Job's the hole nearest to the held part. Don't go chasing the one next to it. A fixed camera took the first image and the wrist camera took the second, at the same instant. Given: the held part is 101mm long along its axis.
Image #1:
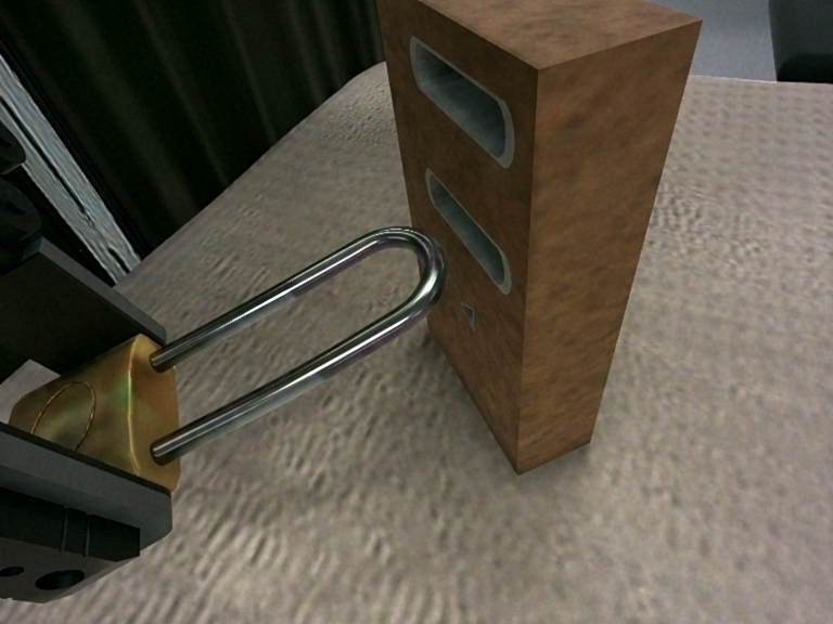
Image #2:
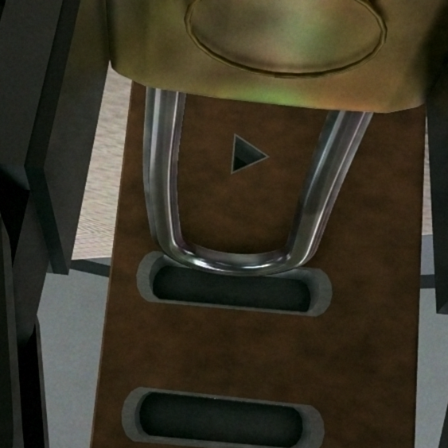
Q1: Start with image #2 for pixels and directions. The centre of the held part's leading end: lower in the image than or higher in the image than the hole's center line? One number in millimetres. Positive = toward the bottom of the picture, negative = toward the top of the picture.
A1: -2.0

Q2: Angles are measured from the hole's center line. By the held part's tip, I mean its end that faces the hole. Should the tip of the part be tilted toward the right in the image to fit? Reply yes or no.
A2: yes

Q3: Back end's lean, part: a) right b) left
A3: a

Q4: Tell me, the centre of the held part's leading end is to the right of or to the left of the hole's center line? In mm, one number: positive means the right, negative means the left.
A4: -1.4

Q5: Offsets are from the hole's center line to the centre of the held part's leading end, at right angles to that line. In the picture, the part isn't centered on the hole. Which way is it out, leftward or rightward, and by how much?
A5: Leftward, 1.4 mm

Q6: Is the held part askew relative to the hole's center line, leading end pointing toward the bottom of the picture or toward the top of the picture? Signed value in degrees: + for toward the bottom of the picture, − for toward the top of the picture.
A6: 13

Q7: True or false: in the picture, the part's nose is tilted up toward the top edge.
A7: False

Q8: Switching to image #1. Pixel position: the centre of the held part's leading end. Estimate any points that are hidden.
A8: (441, 245)

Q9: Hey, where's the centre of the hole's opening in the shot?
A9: (463, 226)

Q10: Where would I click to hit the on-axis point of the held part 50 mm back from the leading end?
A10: (237, 359)

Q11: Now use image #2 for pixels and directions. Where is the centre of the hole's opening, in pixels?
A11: (234, 283)

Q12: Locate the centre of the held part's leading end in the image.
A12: (228, 269)

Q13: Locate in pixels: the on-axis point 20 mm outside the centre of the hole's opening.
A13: (239, 268)

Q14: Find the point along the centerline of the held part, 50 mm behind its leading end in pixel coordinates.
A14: (256, 140)

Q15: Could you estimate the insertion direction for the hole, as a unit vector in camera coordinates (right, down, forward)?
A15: [-0.02, 0.21, 0.98]

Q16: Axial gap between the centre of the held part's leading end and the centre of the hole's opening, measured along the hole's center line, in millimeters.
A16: 6.0 mm

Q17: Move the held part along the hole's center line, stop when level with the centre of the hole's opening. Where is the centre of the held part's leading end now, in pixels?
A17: (227, 274)

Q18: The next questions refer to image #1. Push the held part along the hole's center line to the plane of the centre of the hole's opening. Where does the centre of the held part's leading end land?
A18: (466, 236)

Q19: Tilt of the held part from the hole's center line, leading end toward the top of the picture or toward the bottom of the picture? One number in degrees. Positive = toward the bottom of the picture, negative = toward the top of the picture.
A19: -9

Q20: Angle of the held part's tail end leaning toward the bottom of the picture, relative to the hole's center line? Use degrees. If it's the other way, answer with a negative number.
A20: 9
